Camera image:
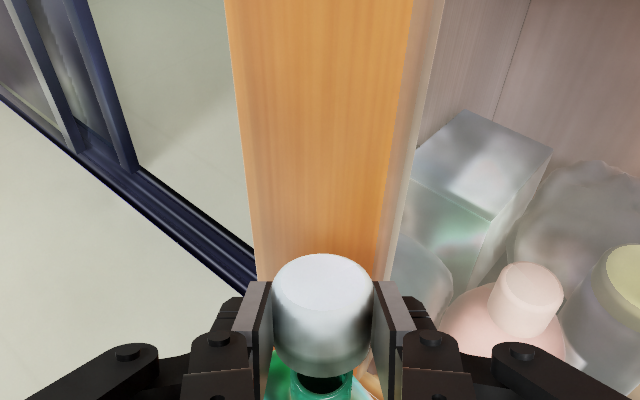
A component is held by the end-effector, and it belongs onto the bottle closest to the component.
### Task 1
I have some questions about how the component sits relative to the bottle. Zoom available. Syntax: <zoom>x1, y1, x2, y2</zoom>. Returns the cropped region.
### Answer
<zoom>210, 220, 390, 400</zoom>
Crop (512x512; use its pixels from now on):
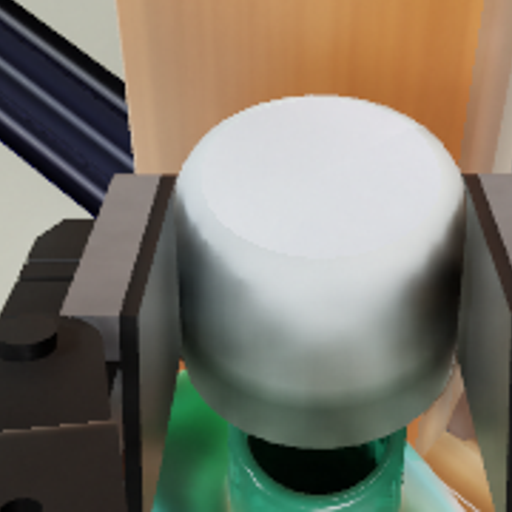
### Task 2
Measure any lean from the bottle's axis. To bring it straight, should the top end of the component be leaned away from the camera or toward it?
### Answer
Lean it 14.1 degrees toward the camera.
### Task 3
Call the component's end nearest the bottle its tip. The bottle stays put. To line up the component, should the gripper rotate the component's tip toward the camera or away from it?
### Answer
Rotate the tip 14.1° away from the camera.
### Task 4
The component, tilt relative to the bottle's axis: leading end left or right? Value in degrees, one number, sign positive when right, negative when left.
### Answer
+1.1
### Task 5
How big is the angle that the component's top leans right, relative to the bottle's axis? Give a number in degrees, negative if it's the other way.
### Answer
-1.1
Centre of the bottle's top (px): (317, 423)
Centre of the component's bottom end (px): (318, 336)
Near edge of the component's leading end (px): (313, 448)
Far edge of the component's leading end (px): (323, 240)
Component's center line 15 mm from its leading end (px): (320, 236)
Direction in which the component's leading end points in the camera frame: [-0.01, 0.85, 0.52]
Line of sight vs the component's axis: 43.2°
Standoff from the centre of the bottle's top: 21.3 mm
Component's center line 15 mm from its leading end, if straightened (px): (321, 264)
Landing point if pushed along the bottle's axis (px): (315, 422)
